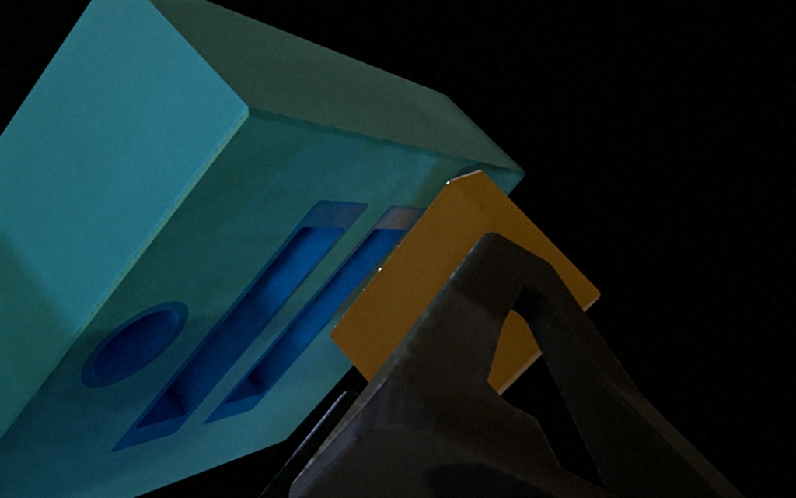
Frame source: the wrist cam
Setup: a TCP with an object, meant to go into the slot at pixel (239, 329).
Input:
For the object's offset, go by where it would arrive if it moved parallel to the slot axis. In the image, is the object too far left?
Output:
No

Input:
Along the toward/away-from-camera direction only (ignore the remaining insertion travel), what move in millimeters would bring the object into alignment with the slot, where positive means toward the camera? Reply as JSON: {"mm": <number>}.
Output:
{"mm": 23}

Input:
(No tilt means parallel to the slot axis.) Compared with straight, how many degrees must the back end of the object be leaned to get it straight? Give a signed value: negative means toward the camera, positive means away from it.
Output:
-3°

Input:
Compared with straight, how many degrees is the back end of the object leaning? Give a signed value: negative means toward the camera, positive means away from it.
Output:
+3°

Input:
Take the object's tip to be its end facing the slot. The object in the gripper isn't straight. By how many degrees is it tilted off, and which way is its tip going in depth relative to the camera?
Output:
3°, tip toward the camera
